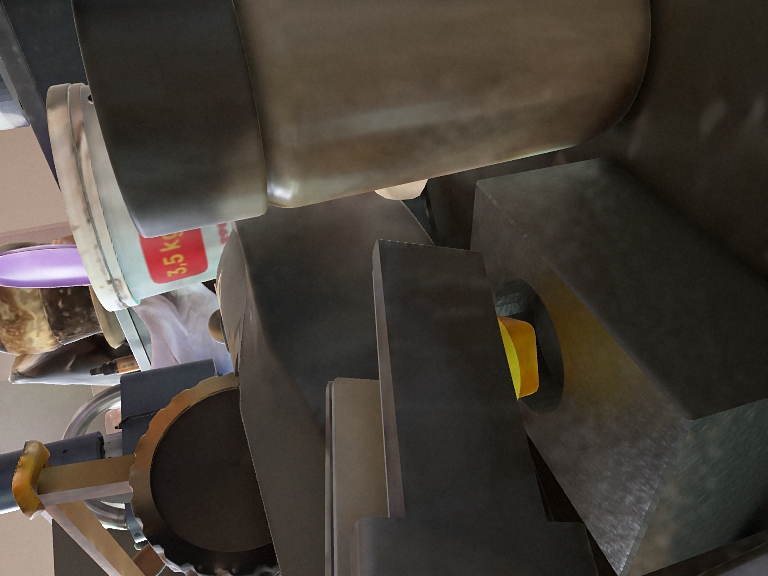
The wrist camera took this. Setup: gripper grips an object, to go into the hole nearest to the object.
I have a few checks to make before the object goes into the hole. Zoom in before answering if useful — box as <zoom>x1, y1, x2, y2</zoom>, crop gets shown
<zoom>390, 230, 680, 520</zoom>
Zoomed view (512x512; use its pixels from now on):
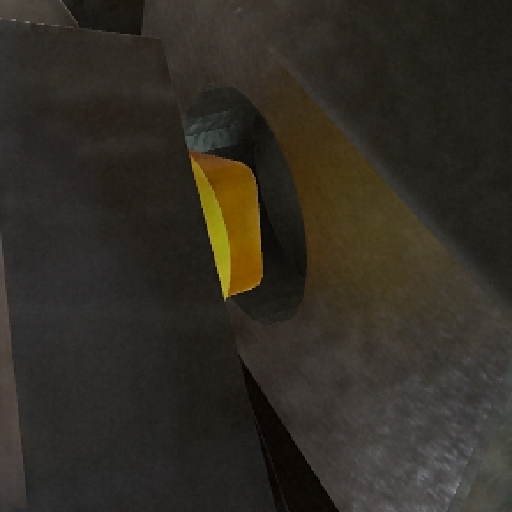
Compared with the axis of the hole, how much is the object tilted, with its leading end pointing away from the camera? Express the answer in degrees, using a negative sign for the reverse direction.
11
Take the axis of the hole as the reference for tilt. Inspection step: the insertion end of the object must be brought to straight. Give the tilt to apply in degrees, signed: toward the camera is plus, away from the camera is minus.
11°
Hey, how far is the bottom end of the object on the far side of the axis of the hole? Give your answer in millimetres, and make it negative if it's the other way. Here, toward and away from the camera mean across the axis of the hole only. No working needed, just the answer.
0
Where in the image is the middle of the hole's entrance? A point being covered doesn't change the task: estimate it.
x=239, y=204
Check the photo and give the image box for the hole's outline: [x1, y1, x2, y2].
[183, 82, 306, 325]
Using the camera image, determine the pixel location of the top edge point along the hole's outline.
x=205, y=84
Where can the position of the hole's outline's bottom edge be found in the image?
x=274, y=327
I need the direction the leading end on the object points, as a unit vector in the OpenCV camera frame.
[0.88, -0.18, 0.43]
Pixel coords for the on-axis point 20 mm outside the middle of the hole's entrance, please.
x=83, y=244
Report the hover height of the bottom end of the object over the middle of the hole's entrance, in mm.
2 mm
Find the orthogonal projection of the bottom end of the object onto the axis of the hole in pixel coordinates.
x=220, y=209
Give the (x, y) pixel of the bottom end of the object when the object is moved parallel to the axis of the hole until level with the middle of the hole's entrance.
x=239, y=210
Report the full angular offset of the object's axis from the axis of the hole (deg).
11°
